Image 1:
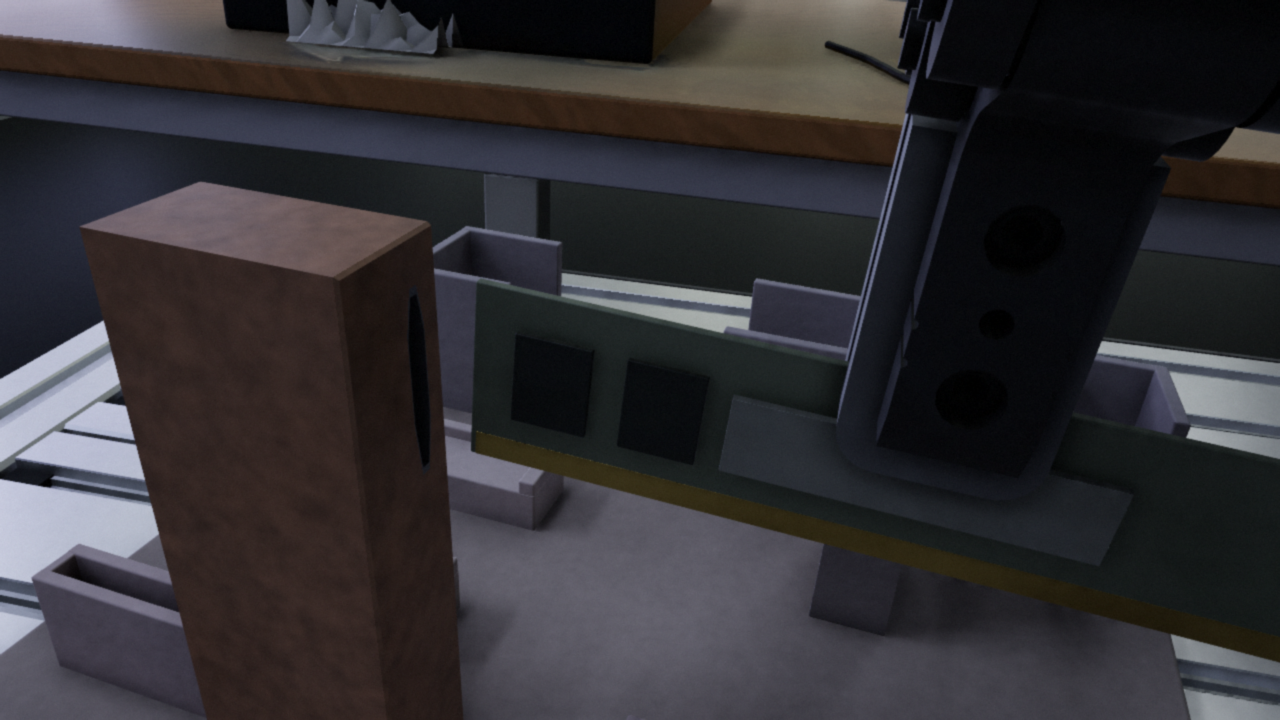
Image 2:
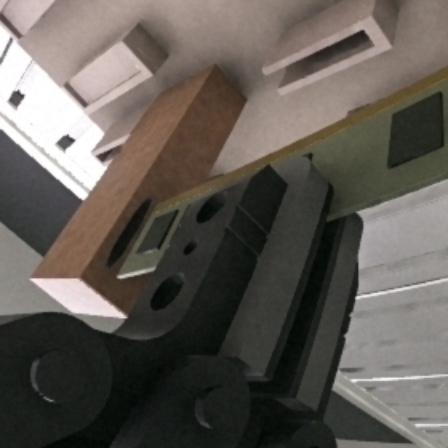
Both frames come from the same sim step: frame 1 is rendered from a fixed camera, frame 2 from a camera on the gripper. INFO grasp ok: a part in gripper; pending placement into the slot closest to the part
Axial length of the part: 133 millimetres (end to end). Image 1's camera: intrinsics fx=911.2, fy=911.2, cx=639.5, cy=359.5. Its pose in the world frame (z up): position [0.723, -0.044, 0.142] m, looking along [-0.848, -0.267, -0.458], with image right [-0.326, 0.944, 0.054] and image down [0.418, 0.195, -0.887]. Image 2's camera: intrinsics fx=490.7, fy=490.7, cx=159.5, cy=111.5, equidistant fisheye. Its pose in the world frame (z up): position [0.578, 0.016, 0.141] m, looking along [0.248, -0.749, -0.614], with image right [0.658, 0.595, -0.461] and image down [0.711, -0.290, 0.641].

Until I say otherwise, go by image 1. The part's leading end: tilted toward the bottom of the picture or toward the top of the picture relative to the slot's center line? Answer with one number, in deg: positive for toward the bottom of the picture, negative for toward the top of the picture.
-1
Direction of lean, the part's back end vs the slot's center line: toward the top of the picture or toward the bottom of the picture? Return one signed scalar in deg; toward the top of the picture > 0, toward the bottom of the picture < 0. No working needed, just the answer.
-1
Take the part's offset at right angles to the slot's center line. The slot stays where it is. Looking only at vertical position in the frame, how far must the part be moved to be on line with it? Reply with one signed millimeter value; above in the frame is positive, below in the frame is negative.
-3.6 mm
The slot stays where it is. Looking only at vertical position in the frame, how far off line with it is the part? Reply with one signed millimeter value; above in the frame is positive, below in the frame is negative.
+3.6 mm
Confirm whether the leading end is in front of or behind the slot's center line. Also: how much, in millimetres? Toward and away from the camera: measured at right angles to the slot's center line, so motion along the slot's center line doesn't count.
2.4 mm in front
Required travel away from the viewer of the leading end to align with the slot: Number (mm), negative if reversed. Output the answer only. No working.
2.4
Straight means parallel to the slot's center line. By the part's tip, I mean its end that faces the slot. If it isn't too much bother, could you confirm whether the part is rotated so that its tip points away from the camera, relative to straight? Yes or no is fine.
No
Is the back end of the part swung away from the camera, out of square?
Yes
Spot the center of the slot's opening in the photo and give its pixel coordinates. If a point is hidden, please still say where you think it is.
(420, 384)
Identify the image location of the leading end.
(474, 368)
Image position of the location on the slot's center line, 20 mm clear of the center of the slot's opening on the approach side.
(558, 416)
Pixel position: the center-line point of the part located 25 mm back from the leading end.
(662, 414)
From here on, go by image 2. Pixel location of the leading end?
(139, 240)
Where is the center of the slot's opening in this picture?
(129, 231)
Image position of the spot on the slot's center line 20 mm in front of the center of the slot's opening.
(172, 223)
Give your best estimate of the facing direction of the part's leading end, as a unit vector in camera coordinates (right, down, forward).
[-0.57, 0.39, 0.72]
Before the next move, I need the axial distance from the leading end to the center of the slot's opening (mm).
8.3
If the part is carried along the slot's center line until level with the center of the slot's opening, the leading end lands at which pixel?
(122, 242)
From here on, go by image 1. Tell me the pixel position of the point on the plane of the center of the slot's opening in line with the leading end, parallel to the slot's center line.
(417, 356)
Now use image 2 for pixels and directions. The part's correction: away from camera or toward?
Away from the camera.
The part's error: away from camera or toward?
Toward the camera.
